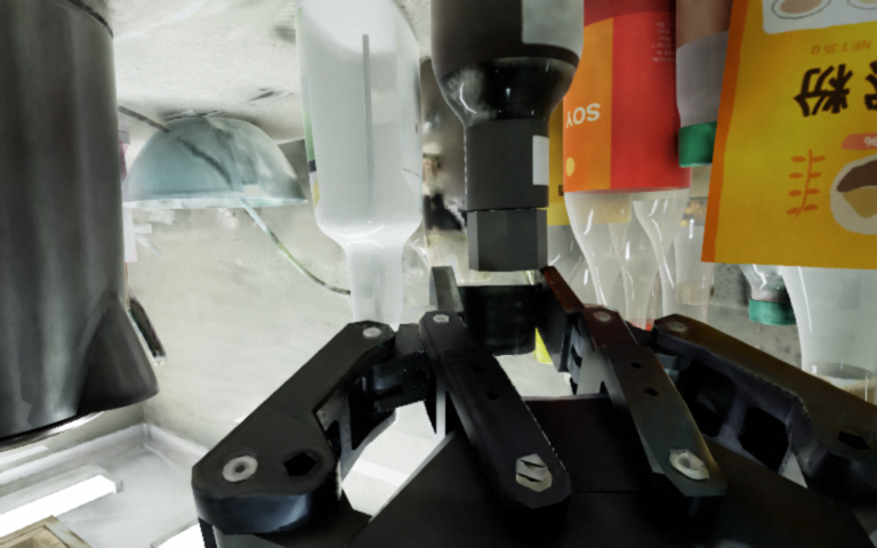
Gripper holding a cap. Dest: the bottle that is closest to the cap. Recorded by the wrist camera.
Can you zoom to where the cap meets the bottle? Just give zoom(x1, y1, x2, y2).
zoom(400, 200, 600, 400)
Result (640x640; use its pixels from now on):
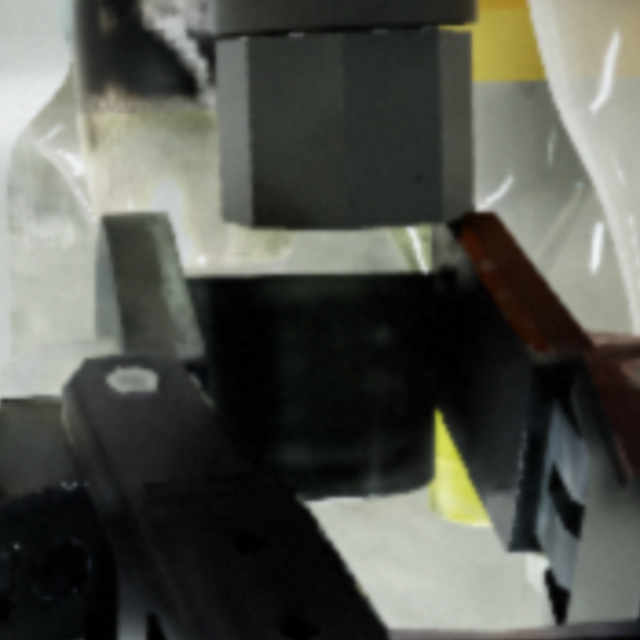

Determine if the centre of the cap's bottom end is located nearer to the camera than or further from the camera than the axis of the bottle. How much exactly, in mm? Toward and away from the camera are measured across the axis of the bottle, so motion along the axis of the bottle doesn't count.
Hard to tell from this view: somewhere between 4.0 mm nearer and 13.0 mm further. I'd look again from closer, or from another side.

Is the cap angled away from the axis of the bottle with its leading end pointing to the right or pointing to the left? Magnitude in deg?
0°

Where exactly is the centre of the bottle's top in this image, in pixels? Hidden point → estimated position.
(346, 217)

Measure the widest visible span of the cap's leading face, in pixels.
288

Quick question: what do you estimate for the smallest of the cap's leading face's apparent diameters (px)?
2

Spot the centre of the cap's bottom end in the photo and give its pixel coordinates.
(289, 272)

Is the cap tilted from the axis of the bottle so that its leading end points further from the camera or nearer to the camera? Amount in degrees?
7° further

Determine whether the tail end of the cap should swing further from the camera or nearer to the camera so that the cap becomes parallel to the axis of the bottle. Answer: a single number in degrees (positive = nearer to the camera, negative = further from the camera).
-7

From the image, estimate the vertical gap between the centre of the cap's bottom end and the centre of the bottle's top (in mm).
6.3

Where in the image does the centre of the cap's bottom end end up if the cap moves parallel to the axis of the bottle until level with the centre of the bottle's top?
(287, 219)

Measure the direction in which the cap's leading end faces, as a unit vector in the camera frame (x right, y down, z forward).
[-0.02, -1.00, 0.02]

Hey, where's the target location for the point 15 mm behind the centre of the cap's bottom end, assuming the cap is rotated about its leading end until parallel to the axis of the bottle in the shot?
(293, 400)

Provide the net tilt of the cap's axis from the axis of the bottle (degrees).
7
